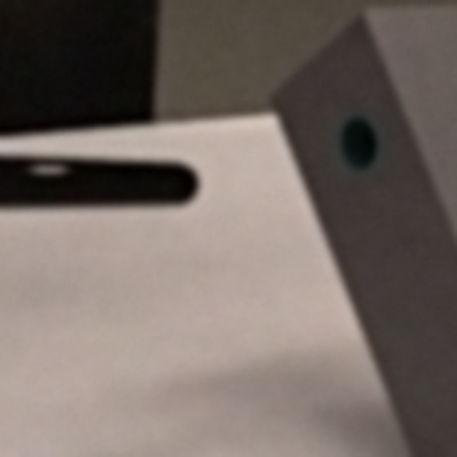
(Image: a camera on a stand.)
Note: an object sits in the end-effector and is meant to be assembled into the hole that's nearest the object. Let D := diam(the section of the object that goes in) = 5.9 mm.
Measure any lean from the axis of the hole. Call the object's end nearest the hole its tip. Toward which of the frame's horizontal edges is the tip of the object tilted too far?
Toward the bottom edge

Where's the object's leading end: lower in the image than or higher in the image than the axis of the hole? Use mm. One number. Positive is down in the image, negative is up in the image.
2.8

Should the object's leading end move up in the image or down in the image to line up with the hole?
up

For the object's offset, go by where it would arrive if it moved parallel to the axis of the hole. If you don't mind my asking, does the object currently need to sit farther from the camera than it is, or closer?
farther

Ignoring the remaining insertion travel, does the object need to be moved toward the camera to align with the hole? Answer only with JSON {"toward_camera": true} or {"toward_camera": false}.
{"toward_camera": false}

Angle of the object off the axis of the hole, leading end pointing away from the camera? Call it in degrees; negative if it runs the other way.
1.6

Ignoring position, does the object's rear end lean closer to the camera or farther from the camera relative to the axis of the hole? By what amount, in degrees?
closer, 1.6 deg

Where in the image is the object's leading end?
(195, 184)

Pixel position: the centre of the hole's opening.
(358, 144)

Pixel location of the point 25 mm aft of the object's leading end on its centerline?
(12, 182)

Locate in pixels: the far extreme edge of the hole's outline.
(341, 146)

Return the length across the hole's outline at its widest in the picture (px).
54 px

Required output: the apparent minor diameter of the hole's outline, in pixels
36 px

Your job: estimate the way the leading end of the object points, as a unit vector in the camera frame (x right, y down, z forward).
[0.67, -0.02, 0.75]

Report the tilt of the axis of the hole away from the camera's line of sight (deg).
48.9 deg

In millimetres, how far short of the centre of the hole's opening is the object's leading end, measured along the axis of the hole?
27.8 mm

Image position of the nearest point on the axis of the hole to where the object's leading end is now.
(183, 162)

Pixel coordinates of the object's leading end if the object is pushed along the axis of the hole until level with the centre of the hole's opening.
(370, 164)
